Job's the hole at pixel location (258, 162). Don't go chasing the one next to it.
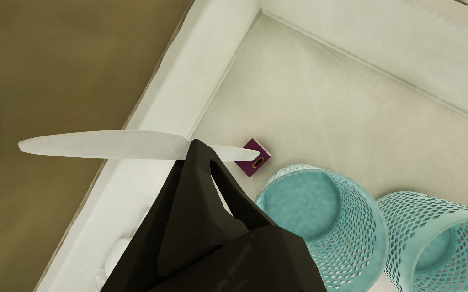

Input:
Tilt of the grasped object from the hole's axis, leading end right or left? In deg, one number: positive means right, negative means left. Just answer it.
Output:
18

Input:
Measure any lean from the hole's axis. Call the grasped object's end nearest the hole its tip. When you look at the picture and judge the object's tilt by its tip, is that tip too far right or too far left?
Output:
The tip is too far right.

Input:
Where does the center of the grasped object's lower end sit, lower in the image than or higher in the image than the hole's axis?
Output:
higher

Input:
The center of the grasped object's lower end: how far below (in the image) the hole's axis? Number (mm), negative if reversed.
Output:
-7.9

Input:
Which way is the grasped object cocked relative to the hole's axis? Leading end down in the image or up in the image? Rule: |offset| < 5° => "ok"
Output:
ok

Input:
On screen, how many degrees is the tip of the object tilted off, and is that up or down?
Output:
4°, down

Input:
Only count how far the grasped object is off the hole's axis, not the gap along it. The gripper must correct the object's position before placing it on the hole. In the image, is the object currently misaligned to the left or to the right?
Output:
To the right

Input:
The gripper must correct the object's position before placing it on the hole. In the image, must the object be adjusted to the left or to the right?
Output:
To the left
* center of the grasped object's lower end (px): (256, 155)
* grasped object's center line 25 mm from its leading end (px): (243, 154)
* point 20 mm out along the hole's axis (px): (256, 164)
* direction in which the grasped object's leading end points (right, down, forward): [0.48, 0.07, 0.88]
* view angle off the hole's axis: 6°

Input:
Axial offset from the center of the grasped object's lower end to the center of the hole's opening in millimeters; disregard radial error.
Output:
Hard to tell from nearly end-on: about 15 to 42 mm. A look from the side would help.
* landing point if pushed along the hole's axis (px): (260, 154)
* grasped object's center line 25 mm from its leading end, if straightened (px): (253, 157)
